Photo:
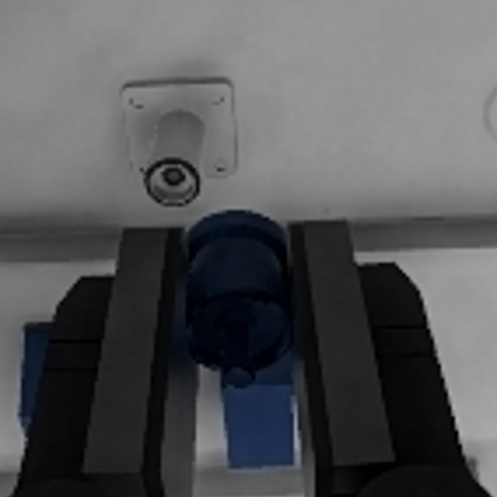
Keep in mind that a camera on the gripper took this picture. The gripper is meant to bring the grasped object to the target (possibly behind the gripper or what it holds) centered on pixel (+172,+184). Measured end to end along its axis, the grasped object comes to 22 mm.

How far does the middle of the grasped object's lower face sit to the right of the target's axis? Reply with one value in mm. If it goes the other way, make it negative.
+9
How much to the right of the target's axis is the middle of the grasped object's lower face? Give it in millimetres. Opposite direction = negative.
+9
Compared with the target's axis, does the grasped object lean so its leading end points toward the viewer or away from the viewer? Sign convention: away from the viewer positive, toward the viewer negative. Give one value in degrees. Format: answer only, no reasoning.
+1
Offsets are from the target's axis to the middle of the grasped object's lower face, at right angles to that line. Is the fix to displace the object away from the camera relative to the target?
Yes
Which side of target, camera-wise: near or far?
Near.
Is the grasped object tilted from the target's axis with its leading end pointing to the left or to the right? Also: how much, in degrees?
Left, 1°
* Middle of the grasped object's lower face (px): (236, 254)
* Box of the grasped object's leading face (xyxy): [179, 207, 293, 298]
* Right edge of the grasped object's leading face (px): (293, 258)
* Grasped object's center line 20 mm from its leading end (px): (236, 365)
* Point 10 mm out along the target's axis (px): (167, 223)
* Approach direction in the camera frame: [-0.06, -0.60, 0.80]
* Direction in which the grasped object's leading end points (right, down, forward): [-0.07, -0.60, 0.80]
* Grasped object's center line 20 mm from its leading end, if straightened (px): (234, 366)
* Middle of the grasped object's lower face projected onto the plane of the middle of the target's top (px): (238, 165)
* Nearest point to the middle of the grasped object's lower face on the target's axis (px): (160, 274)
